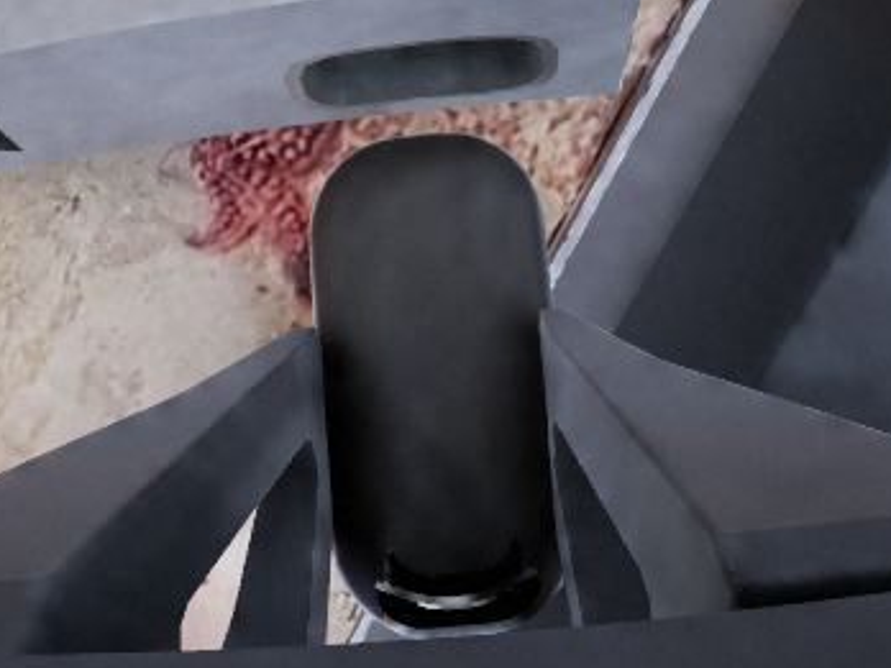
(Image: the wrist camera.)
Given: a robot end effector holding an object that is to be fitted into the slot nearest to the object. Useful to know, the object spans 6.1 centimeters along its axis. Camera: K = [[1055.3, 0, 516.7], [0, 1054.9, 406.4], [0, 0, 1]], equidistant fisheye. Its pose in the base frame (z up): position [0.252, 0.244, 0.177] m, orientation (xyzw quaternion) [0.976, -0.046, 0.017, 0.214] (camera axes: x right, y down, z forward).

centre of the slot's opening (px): [422, 72]
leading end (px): [419, 140]
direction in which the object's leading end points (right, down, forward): [-0.10, -0.99, 0.12]
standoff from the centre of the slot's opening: 9 mm
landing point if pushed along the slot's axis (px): [414, 79]

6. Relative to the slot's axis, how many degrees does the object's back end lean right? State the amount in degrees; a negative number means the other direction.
0

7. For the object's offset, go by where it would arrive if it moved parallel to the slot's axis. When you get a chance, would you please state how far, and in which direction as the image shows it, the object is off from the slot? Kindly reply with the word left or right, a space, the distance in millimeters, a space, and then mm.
left 1 mm

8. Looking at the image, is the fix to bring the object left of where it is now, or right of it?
The fix is to bring it right.

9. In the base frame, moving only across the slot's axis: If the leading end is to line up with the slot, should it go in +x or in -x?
+x

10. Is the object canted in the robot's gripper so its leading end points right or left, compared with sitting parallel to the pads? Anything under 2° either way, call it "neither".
neither

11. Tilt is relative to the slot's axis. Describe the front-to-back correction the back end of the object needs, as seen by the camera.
Leaning toward the camera

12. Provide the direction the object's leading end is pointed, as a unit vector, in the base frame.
[0.00, 0.85, -0.52]

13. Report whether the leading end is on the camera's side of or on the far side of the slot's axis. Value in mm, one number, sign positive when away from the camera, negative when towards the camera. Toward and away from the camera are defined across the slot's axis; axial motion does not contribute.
2

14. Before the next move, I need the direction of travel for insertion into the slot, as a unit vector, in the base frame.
[0.00, 0.83, -0.55]
